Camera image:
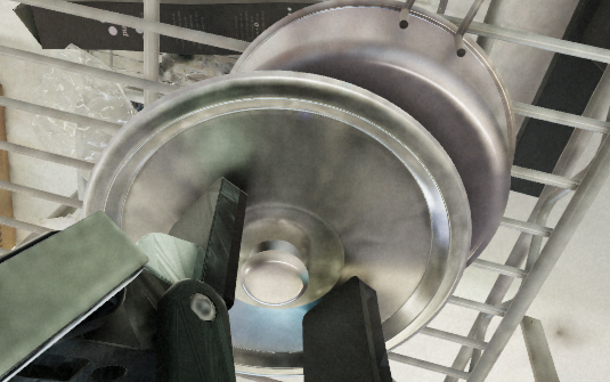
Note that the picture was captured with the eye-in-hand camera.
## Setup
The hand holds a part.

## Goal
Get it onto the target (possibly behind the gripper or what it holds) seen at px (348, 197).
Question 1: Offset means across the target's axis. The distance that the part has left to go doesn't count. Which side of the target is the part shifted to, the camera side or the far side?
The far side, 8 mm.

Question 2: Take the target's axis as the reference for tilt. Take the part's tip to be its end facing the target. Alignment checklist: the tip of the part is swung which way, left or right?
left

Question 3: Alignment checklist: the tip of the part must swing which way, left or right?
right

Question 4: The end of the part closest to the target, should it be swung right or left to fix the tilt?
It should be swung right.

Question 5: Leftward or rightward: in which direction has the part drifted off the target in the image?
Leftward

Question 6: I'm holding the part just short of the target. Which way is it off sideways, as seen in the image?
Left.
